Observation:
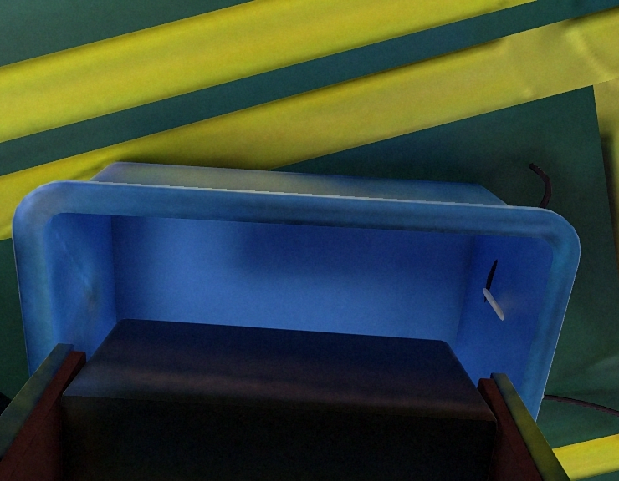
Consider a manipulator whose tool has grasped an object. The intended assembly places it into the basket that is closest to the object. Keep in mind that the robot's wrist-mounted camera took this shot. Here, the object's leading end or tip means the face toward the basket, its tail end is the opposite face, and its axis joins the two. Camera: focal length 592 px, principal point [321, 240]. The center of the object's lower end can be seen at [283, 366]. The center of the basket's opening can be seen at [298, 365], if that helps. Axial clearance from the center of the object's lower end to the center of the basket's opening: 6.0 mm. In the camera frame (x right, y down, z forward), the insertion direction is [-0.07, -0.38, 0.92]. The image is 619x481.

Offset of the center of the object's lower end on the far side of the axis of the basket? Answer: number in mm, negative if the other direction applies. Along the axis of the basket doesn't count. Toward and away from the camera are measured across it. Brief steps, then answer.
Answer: Leading end at [283, 366], basket at [298, 365]
Gap along the axis ≈ 6.0 mm
Pushed straight in, it lands at [283, 354]
Its miss has a component of 12.0 px towards the camera
Scale that way ≈ 2.99 px/mm
Offset = 12.0 / 2.99 = 4.0 mm
Answer: -4.0
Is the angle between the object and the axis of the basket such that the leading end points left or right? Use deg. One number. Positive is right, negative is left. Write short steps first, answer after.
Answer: Leading end at [283, 366]
30 mm back along its center line: [282, 426]
If it were straight, that would be at [284, 443]
The difference has a component of 1.6 px left
At about 4.48 px/mm, that's 1.6 / 4.48 = 0.4 mm
Its tail end leans asin(0.4 / 30) = 1° that way, so its leading end points right
Answer: 1
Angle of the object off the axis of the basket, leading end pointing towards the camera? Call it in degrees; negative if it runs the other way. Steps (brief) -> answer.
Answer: If it were straight, the object would be seen about 35° from end-on
It's seen about 26° from end-on
Its tail end leans 35 - 26 = 9° towards the camera, so its leading end points away from the camera
Answer: -9
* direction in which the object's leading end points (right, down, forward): [-0.05, -0.24, 0.97]
